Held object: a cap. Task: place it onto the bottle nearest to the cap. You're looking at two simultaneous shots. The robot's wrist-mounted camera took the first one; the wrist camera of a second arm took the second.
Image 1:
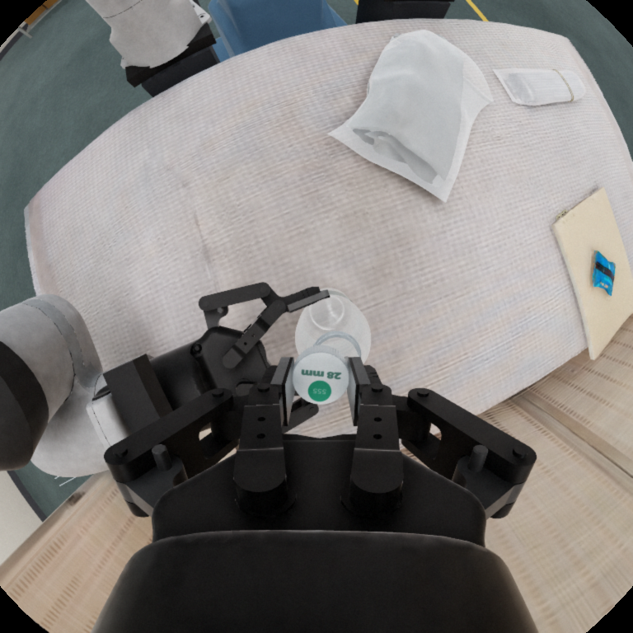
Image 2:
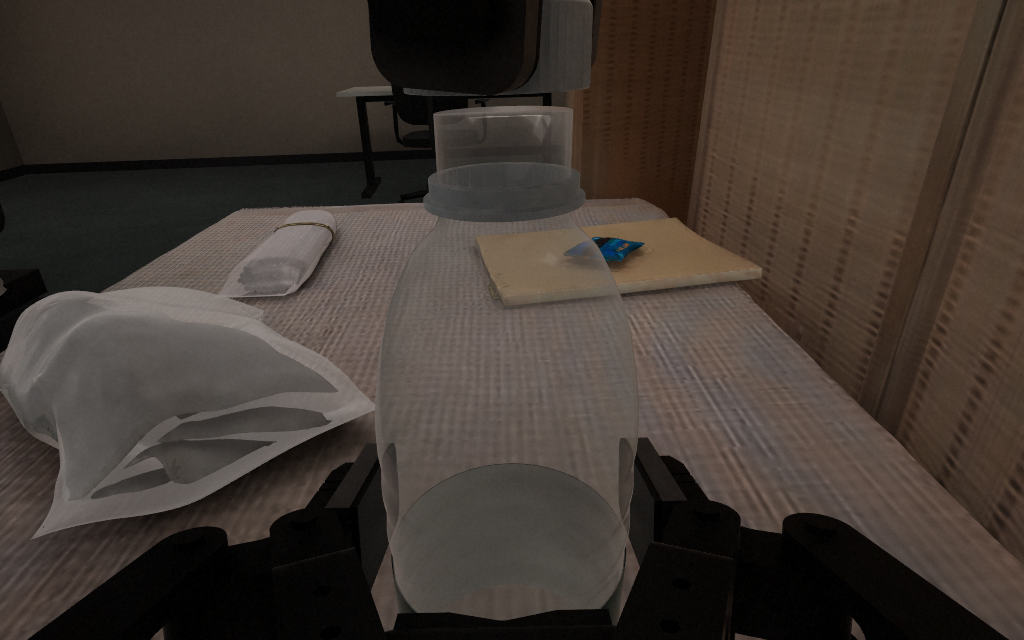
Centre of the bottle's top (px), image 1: (337,364)
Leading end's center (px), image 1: (320,370)
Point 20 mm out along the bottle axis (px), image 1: (339,375)
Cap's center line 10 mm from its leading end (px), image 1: (320,376)
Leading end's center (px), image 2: (497,89)
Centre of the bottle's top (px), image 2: (503,110)
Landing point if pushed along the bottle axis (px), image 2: (497,116)
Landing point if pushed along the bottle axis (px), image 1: (320,368)
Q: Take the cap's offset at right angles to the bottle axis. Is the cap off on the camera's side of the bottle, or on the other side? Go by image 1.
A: the other side
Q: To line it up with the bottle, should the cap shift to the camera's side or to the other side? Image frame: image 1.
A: the camera's side
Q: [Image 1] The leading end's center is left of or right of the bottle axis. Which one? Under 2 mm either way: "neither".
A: Left
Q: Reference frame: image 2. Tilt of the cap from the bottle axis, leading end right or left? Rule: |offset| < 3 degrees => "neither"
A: neither
